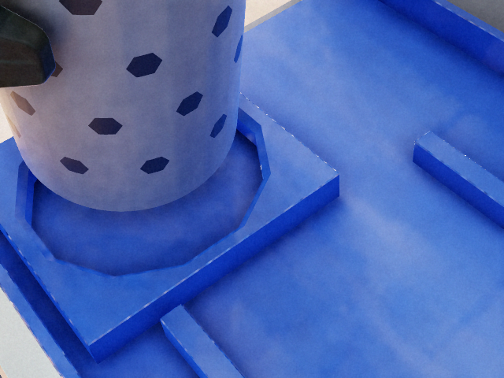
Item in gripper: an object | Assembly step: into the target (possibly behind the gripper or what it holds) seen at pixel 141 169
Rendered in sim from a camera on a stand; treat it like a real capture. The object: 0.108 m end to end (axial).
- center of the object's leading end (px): (127, 113)
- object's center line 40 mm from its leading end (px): (111, 9)
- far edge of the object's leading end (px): (103, 30)
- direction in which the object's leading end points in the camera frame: [-0.06, 0.48, 0.88]
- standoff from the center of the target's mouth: 0.91 cm
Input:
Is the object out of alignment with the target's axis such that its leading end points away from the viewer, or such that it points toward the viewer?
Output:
away
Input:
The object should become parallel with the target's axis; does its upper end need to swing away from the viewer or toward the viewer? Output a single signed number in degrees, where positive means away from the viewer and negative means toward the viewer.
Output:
14
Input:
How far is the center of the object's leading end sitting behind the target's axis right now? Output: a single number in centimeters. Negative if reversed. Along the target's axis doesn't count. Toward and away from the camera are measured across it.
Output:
1.23
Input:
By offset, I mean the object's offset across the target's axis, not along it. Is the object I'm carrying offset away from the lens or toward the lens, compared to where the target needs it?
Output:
It's offset away from the lens.
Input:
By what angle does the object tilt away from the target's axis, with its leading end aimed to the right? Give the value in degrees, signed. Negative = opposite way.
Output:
-5
